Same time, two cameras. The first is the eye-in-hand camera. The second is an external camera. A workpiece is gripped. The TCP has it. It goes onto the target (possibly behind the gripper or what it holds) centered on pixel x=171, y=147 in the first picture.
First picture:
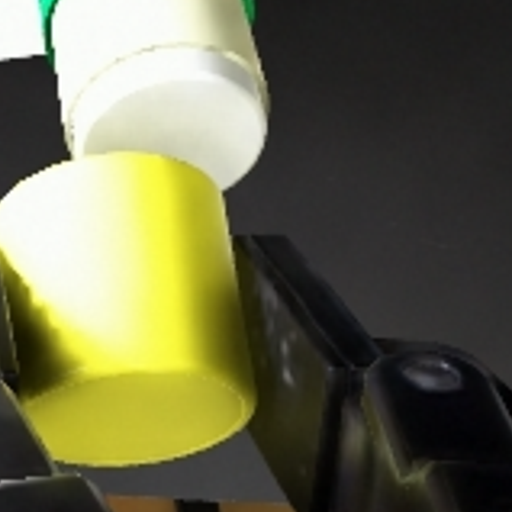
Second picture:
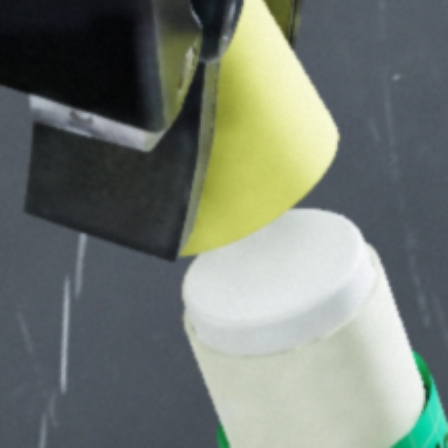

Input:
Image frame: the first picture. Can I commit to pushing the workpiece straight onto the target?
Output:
Not yet. Tilt the workpiece's rear end 10 deg to the near side, pivoting on its leading end. Shift the workpiece 9.9 mm right and 3.9 mm to the near side. Then slide it straight on.
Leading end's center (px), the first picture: x=105, y=219
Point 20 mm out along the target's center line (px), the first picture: x=194, y=262
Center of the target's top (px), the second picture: x=271, y=263
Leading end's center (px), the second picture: x=235, y=182
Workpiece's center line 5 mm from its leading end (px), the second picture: x=217, y=153
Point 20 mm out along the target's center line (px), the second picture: x=225, y=140
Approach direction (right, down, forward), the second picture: [0.28, 0.79, 0.55]
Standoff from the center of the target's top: 7.0 mm
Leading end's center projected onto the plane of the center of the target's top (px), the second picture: x=251, y=224
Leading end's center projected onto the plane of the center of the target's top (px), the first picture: x=100, y=181
